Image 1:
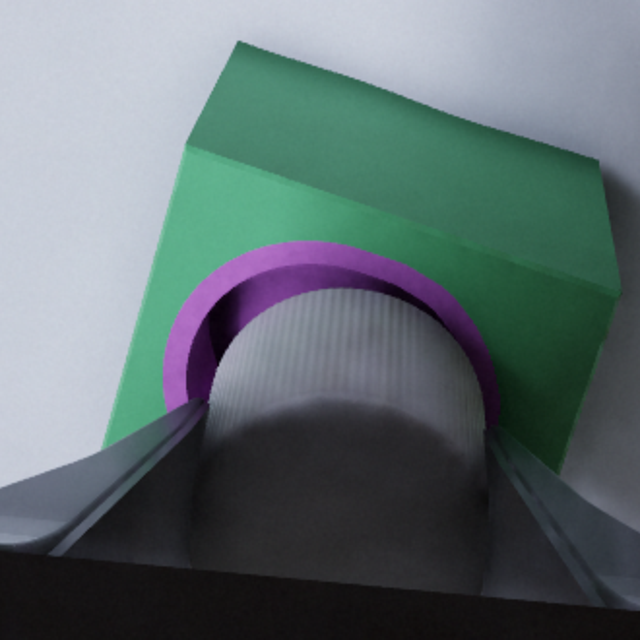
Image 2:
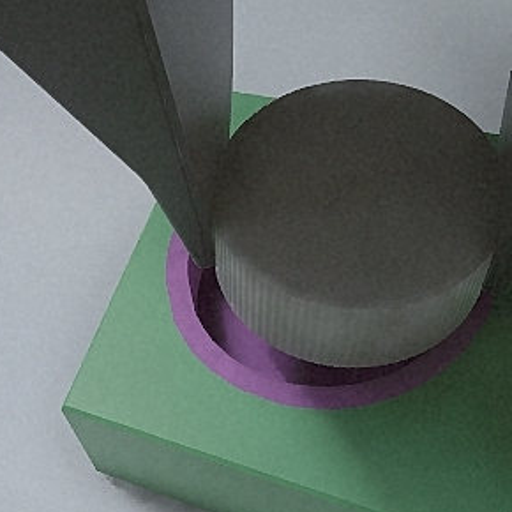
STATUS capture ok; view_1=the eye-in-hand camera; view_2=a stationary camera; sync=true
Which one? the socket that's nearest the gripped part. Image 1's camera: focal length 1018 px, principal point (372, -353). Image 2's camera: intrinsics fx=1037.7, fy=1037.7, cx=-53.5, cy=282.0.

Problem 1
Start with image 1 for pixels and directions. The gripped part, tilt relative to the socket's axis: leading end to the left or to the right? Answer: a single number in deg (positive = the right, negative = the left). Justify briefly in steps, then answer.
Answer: Leading end at (352, 414)
10 mm back along its center line: (348, 482)
If it were straight, that would be at (341, 481)
The difference has a component of 6.4 px to the right
At about 8.03 px/mm, that's 6.4 / 8.03 = 0.8 mm
Its back end leans asin(0.8 / 10) = 5° that way, so its leading end points to the left
Final answer: -5
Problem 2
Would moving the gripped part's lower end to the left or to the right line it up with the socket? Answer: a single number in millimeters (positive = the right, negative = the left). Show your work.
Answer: Leading end at (352, 414), socket at (328, 398)
Gap along the axis ≈ 1.7 mm
Pushed straight in, it lands at (354, 404)
Its miss has a component of 26.5 px to the right
Scale that way ≈ 7.34 px/mm
Offset = 26.5 / 7.34 = 3.6 mm
Final answer: -3.6
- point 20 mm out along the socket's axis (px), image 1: (301, 539)
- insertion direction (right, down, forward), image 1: [0.11, -0.10, 0.99]
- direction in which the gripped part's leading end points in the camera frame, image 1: [0.03, -0.11, 0.99]
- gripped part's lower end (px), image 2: (349, 258)
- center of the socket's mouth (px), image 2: (324, 262)
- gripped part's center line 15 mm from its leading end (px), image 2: (358, 202)
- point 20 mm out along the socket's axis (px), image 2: (320, 186)
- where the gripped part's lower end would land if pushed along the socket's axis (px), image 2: (349, 264)
